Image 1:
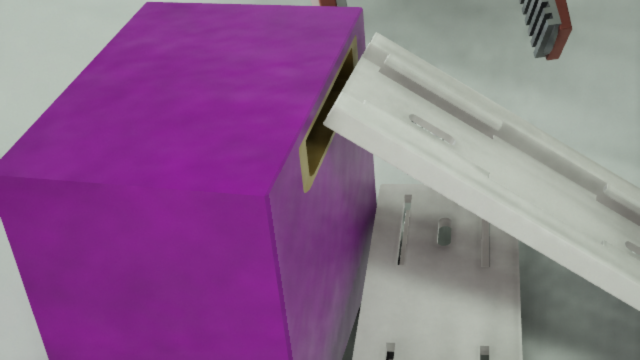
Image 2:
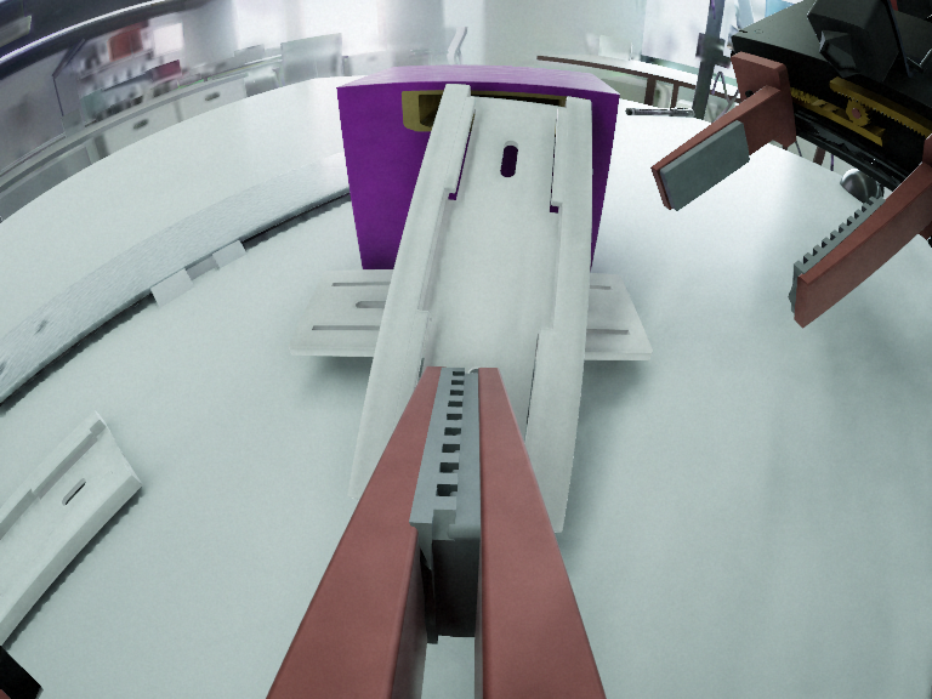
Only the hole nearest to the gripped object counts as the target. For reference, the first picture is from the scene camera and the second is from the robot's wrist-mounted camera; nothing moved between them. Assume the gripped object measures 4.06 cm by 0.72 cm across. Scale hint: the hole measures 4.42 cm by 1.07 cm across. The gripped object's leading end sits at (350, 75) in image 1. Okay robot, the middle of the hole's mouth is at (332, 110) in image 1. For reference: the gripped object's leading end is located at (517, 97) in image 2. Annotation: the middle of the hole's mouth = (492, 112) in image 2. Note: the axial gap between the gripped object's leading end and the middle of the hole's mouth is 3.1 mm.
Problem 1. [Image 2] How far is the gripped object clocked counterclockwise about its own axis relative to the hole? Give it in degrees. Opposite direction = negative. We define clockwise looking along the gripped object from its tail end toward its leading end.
-3
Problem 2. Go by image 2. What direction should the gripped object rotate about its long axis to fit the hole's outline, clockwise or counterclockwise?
counterclockwise
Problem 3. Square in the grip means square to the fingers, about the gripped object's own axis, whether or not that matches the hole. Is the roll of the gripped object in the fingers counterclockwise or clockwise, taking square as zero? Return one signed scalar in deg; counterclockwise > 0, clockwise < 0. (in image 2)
2
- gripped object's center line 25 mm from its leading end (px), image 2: (509, 159)
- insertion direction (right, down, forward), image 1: [-0.96, -0.07, 0.26]
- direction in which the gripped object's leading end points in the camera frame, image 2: [0.16, -0.95, 0.25]
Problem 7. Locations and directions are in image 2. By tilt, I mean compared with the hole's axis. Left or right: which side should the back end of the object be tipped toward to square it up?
Right
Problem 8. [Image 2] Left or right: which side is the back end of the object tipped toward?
Left
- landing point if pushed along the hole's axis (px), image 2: (518, 95)
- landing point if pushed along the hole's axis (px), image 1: (337, 74)
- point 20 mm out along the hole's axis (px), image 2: (486, 126)
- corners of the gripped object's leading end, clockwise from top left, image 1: (376, 31), (334, 104), (321, 125), (364, 50)
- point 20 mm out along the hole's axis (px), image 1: (416, 115)
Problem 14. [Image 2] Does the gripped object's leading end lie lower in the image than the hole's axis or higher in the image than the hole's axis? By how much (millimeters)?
5.6 mm higher
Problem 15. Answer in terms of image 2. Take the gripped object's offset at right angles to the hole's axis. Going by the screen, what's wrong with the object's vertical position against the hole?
It's high
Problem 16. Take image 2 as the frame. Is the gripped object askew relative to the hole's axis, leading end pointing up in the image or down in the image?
up
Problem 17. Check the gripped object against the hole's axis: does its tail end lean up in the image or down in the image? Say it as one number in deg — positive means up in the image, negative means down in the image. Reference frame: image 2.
-31
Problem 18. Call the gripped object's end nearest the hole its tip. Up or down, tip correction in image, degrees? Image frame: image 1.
Down 28°
